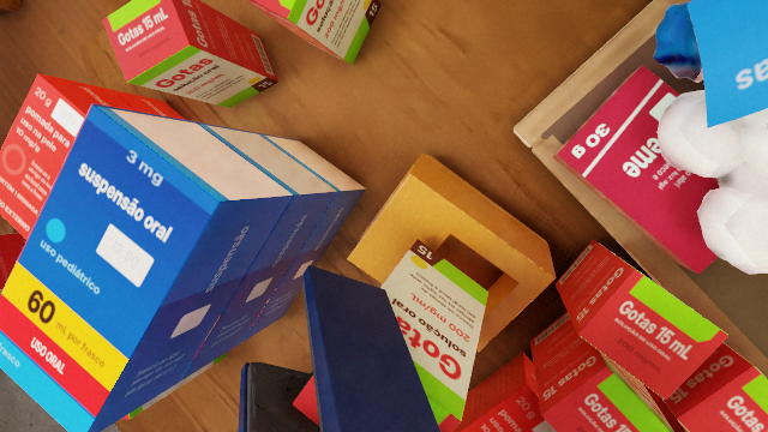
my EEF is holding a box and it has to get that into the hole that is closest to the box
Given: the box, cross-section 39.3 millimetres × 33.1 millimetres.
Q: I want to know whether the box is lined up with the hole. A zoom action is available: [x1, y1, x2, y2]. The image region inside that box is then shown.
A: [380, 140, 660, 420]
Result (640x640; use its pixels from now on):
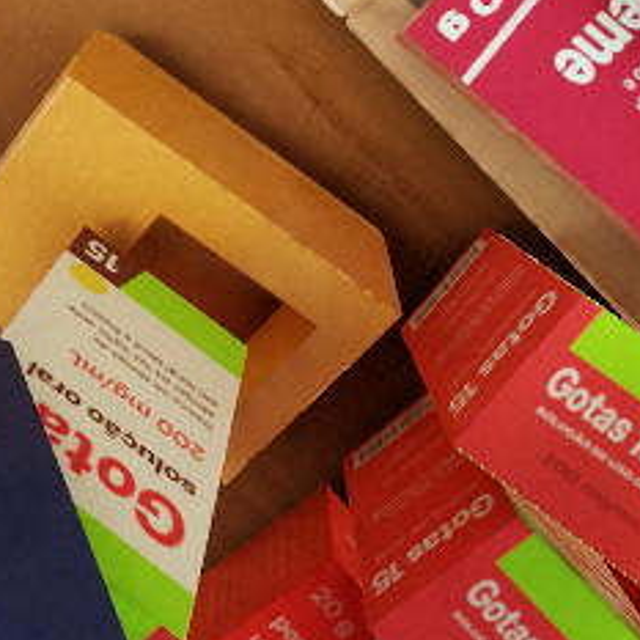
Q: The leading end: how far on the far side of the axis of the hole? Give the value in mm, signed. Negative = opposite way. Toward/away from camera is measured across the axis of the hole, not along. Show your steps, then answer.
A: Leading end at (118, 344), hole at (188, 325)
Gap along the axis ≈ 15.9 mm
Pushed straight in, it lands at (127, 305)
Its miss has a component of 7.2 px to the near side
Scale that way ≈ 4.09 px/mm
Offset = 7.2 / 4.09 = 1.8 mm
Final answer: -1.8
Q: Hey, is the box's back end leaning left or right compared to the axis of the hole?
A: left
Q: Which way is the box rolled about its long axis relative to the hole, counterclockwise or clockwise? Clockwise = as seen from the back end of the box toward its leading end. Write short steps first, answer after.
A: Across its leading end, its midline runs from (39, 284) to (198, 404)
Matched to the hole, that would run from (41, 282) to (196, 406)
So it's rolled about 2° counterclockwise
Final answer: counterclockwise
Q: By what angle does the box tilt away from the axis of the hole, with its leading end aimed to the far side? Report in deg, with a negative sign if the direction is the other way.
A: 7
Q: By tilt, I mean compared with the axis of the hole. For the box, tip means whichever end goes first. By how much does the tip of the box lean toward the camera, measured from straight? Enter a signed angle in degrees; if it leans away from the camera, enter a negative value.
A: -7°
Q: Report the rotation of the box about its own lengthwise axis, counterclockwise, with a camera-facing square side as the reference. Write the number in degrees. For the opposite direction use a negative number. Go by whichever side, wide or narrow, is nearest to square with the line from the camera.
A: -11
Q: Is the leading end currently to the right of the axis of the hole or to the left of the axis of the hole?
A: left
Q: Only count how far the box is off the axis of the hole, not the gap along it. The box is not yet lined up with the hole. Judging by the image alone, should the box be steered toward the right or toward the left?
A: Toward the right
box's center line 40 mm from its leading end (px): (70, 440)
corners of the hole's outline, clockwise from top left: (160, 212), (319, 326), (215, 429), (65, 324)
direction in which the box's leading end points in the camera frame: [0.29, -0.25, 0.92]
